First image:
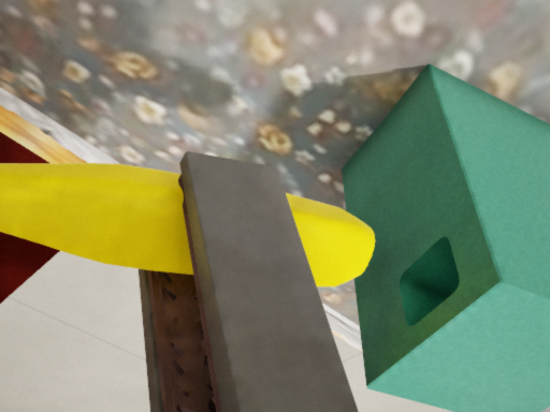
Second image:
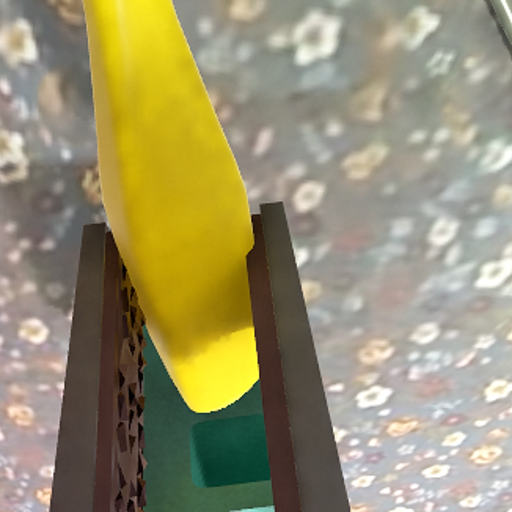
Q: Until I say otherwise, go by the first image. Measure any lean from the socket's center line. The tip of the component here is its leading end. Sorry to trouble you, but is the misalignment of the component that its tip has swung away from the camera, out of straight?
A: Yes
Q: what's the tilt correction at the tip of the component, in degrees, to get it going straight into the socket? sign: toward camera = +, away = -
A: +9°
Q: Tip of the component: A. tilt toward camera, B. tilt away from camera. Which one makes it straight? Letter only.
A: A
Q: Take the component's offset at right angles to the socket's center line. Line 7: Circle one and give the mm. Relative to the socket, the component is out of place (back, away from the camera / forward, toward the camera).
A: Back, away from the camera, 3.5 mm
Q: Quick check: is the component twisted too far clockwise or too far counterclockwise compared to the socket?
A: counterclockwise
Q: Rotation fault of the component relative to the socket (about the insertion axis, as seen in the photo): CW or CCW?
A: CCW
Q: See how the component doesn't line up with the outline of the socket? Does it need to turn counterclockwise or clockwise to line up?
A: clockwise
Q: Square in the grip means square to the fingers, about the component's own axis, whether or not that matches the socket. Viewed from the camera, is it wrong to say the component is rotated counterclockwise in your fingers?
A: No
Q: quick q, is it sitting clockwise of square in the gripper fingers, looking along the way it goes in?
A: no
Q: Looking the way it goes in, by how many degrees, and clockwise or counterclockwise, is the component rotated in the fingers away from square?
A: It's rotated 27° counterclockwise away from square.
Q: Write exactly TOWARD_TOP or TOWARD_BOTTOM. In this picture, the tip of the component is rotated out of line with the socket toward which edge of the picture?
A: TOWARD_TOP
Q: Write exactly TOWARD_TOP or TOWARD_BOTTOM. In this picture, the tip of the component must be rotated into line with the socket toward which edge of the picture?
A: TOWARD_BOTTOM
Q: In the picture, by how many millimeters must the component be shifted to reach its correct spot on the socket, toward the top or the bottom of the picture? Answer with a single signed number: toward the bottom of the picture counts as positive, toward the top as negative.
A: +1.8 mm
